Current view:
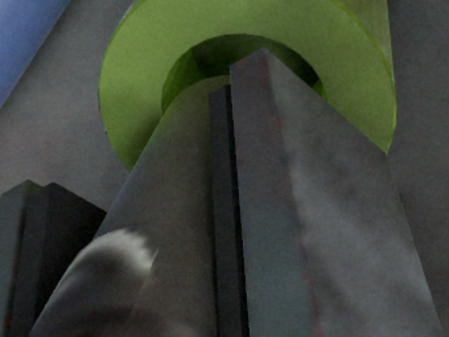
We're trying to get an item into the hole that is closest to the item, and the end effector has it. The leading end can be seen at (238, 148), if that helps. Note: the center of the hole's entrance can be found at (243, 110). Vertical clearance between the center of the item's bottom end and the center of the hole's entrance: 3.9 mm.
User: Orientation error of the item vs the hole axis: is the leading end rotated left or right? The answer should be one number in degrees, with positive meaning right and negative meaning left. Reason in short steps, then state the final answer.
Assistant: Leading end at (238, 148)
20 mm back along its center line: (198, 255)
If it were straight, that would be at (212, 261)
The difference has a component of 15.4 px left
At about 9.83 px/mm, that's 15.4 / 9.83 = 1.6 mm
Its tail end leans asin(1.6 / 20) = 5° that way, so its leading end points right
Answer: 5
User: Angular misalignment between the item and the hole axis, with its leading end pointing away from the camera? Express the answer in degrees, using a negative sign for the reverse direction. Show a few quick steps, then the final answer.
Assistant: Leading end at (238, 148)
20 mm back along its center line: (198, 255)
If it were straight, that would be at (212, 261)
The difference has a component of 2.1 px toward the camera
At about 7.79 px/mm, that's 2.1 / 7.79 = 0.3 mm
Its tail end leans asin(0.3 / 20) = 1° that way, so its leading end points away from the camera
Answer: 1
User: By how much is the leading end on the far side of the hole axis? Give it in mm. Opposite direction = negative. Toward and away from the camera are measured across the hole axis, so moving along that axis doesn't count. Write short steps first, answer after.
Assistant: Leading end at (238, 148), hole at (243, 110)
Gap along the axis ≈ 3.9 mm
Pushed straight in, it lands at (242, 131)
Its miss has a component of 21.0 px away from the camera
Scale that way ≈ 6.67 px/mm
Offset = 21.0 / 6.67 = 3.1 mm
Answer: 3.1
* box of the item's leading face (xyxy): [160, 75, 319, 218]
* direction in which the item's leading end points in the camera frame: [0.18, -0.32, 0.93]
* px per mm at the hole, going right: 7.8
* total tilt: 5 deg
